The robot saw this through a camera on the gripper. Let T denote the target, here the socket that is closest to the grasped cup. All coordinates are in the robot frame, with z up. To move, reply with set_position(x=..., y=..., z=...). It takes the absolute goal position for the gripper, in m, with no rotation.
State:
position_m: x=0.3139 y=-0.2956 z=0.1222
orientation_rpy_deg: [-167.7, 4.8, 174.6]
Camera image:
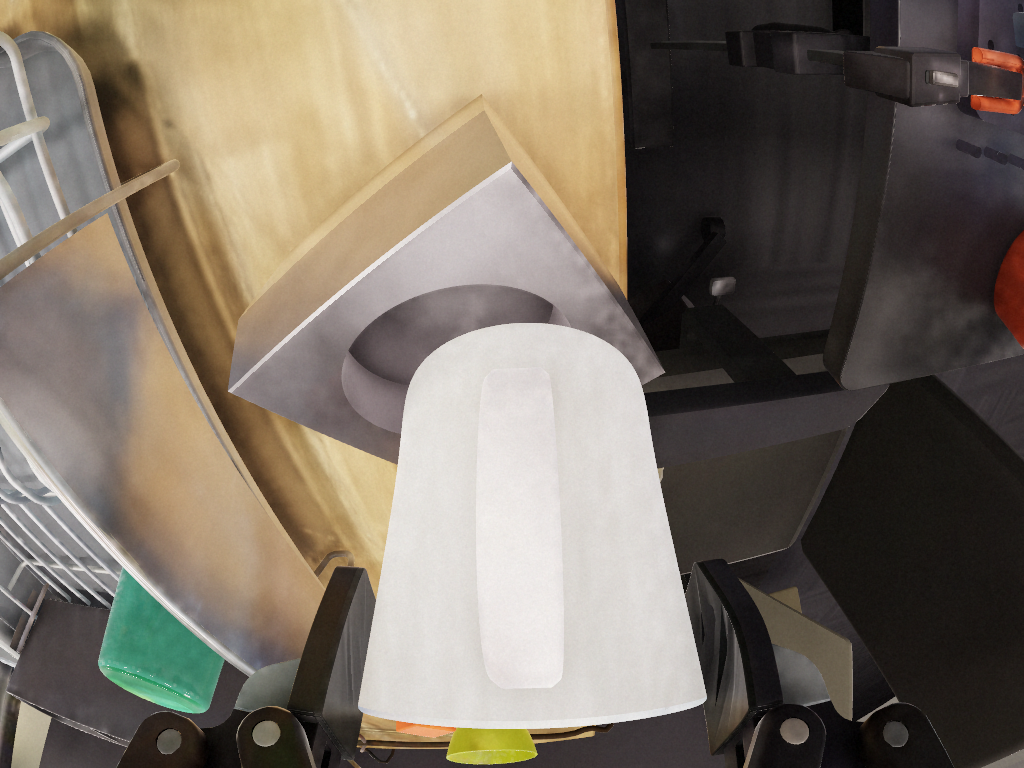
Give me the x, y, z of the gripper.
x=0.3139 y=-0.2956 z=0.1222
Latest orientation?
[-167.7, 4.8, 174.6]
